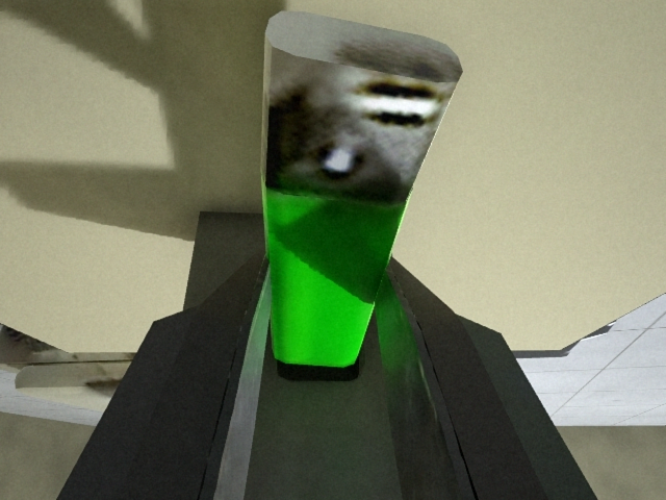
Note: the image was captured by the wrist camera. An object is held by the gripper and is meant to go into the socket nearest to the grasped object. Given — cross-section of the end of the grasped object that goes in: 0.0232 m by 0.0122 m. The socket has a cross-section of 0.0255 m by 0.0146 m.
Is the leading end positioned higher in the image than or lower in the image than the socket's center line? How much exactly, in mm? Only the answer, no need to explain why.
higher, 1 mm
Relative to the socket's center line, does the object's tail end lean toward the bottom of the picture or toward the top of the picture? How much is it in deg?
up, 10.5°
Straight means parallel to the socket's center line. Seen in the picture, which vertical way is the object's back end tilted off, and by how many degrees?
Up, 10.5°
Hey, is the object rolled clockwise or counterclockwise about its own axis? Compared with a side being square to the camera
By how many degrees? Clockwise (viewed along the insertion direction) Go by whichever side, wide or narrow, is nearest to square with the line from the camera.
counterclockwise, 4.5°
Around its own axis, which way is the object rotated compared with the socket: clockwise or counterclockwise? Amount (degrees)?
clockwise, 3.1°
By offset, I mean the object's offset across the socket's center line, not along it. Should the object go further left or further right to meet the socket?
right
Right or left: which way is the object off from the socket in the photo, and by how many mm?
Left, 2 mm
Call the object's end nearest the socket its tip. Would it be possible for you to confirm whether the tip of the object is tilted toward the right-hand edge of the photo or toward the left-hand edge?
It is tilted toward the left-hand edge.
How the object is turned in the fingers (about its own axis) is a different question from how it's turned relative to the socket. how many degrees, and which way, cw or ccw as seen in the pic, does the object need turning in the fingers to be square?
1.7° ccw
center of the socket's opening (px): [320, 354]
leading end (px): [315, 344]
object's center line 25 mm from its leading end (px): [323, 293]
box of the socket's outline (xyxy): [274, 329, 364, 381]
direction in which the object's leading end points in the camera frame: [-0.10, 0.63, 0.77]
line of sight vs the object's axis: 26.3°
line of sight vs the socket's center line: 14.4°
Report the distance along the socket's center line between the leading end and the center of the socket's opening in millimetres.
Unclear from nearly end-on: probably 4 to 17 mm. A look from the side would settle it.
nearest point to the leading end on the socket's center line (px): [321, 347]
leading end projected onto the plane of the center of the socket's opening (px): [314, 351]
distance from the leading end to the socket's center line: 2 mm
